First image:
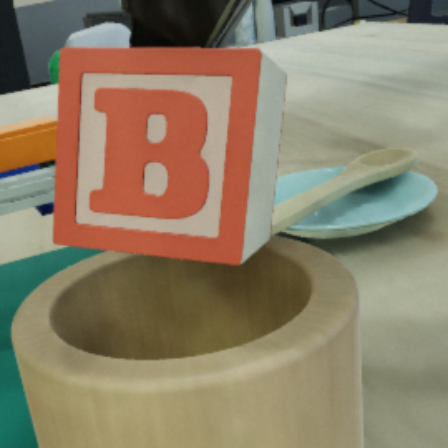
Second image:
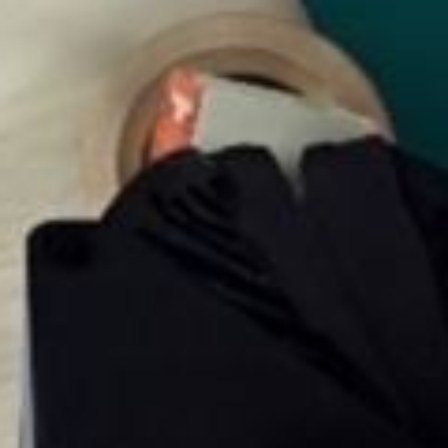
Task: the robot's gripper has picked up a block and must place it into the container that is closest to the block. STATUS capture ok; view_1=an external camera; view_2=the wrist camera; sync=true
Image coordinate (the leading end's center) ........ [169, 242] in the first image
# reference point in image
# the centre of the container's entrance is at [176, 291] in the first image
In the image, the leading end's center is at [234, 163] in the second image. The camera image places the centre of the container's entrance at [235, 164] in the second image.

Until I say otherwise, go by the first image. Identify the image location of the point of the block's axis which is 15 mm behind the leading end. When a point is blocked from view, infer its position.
[176, 150]
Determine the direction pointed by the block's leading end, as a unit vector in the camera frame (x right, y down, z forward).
[-0.05, 0.98, 0.21]
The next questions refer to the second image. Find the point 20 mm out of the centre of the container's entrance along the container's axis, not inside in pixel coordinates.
[233, 161]
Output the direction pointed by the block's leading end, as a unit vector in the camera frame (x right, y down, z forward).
[-0.01, -0.09, 1.00]
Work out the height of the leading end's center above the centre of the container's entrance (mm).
9.1
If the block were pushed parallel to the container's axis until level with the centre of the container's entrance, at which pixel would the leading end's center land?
[235, 164]
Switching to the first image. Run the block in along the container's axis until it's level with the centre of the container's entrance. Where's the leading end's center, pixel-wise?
[176, 291]
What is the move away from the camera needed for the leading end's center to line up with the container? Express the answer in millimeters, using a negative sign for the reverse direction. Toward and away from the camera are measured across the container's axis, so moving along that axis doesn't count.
0.1
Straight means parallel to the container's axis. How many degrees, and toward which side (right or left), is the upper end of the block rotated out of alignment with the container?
12° to the right
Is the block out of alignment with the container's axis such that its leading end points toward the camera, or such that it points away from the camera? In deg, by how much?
12° toward
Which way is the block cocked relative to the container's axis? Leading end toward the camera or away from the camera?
toward
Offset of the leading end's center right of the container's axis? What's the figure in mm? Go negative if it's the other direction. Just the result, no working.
0.0
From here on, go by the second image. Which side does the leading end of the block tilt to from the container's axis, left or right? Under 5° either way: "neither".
left
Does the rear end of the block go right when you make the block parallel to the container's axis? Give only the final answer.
no
